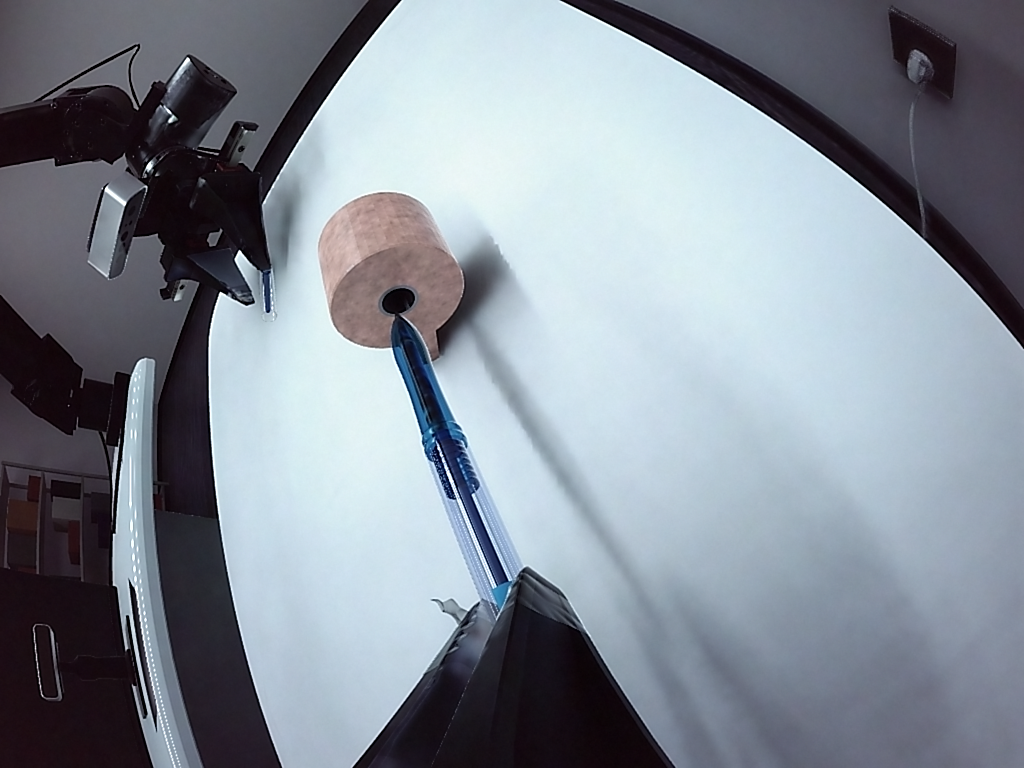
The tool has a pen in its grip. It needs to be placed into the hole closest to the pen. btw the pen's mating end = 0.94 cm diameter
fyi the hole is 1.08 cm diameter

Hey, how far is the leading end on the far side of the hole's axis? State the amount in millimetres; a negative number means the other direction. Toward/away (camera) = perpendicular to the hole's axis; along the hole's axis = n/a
2
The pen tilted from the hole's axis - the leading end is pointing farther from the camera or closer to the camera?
farther
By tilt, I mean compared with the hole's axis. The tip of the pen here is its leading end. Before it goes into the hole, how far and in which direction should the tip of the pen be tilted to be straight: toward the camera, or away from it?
9° toward the camera
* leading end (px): (395, 311)
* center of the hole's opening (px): (398, 301)
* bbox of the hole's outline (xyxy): [381, 288, 415, 314]
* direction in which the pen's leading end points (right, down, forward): [-0.38, -0.67, 0.63]
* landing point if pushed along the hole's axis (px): (394, 307)
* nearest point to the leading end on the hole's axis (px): (400, 305)
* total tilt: 9°
